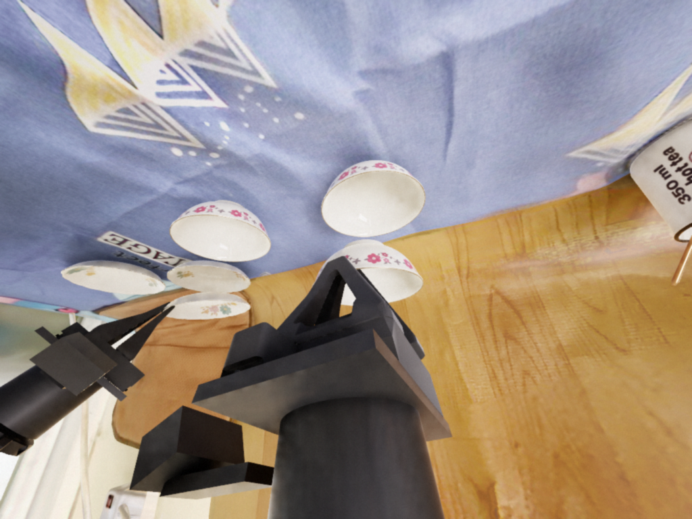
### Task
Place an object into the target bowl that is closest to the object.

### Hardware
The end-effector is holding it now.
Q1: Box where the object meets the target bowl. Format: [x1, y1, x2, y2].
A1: [280, 130, 470, 320]
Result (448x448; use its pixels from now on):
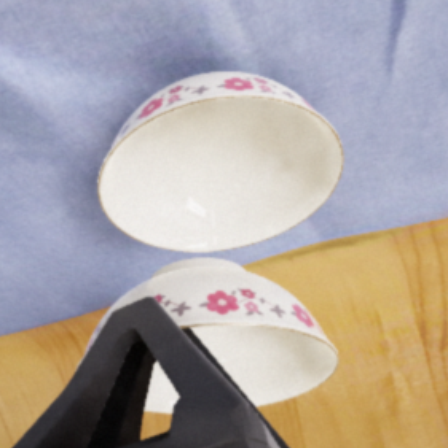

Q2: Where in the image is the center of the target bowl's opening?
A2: (219, 188)

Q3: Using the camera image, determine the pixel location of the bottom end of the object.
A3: (198, 283)

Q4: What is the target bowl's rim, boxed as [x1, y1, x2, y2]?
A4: [101, 99, 339, 249]

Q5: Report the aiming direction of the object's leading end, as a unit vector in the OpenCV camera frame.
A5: [-0.03, -0.89, 0.45]

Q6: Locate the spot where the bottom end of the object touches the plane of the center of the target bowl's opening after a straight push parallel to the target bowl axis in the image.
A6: (190, 218)

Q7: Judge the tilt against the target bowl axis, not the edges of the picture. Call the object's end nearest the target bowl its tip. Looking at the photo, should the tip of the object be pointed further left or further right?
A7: It should be pointed further left.

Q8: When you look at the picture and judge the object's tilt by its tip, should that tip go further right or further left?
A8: The tip should go further left.

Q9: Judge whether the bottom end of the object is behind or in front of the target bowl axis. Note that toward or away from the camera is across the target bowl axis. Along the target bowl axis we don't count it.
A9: Behind

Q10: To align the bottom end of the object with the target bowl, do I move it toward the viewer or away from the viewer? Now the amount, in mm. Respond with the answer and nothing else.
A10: Toward, 17.0 mm
